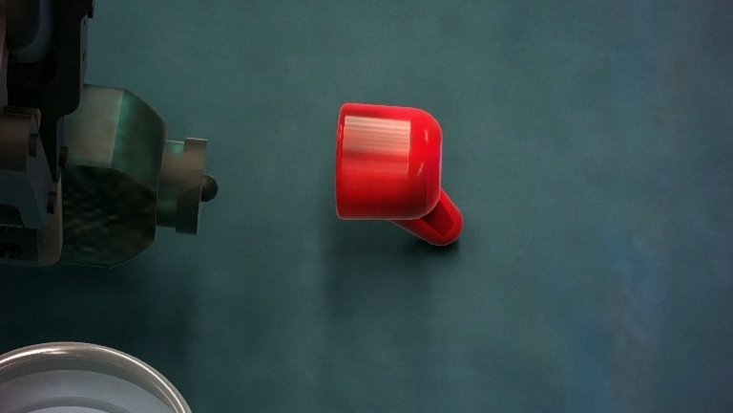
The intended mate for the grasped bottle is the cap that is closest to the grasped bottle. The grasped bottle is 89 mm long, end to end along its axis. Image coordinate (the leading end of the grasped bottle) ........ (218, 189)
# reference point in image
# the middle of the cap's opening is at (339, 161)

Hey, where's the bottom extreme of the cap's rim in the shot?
(337, 212)
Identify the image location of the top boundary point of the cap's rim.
(341, 110)
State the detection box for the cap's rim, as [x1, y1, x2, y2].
[335, 111, 343, 211]
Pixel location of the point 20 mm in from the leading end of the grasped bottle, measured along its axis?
(135, 180)
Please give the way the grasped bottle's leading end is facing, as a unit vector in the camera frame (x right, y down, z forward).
[0.99, 0.11, 0.01]
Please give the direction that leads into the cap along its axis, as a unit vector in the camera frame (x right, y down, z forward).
[1.00, 0.04, -0.06]
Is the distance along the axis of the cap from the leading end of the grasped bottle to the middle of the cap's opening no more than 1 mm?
No
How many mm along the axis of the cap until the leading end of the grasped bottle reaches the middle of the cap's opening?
27.7 mm
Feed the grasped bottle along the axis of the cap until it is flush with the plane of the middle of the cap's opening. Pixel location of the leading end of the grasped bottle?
(333, 194)
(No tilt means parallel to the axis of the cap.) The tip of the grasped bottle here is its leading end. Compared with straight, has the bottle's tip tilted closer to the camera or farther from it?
Farther from the camera.
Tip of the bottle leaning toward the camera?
No
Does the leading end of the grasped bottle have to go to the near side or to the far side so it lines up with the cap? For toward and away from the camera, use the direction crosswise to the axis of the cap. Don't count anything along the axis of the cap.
Far side
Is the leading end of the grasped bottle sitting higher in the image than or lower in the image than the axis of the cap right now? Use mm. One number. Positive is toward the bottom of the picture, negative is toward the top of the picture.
+8.1
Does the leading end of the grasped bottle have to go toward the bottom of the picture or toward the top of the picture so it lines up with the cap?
Up
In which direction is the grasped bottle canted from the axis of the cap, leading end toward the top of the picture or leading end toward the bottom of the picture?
Down
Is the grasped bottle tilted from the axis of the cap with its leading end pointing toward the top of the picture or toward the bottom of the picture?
Down
